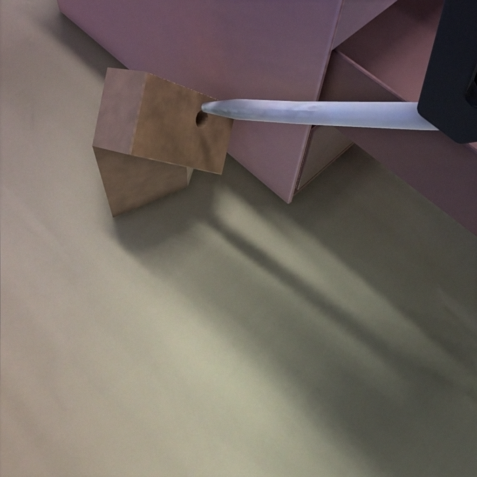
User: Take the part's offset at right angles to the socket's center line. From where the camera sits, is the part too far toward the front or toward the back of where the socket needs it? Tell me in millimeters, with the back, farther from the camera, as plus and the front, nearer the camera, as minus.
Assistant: -6.9 mm
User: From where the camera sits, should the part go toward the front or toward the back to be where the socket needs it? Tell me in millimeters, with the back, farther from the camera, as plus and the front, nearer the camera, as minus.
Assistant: +6.9 mm
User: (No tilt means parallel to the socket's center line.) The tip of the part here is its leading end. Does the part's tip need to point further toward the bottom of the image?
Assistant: No
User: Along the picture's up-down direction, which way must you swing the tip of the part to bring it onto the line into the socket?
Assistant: Upward
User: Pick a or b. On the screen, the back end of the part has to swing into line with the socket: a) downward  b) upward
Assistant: a
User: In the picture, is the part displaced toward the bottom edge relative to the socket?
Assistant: No
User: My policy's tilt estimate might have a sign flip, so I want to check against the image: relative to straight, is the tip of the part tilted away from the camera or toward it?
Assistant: The tip is tilted away from the camera.
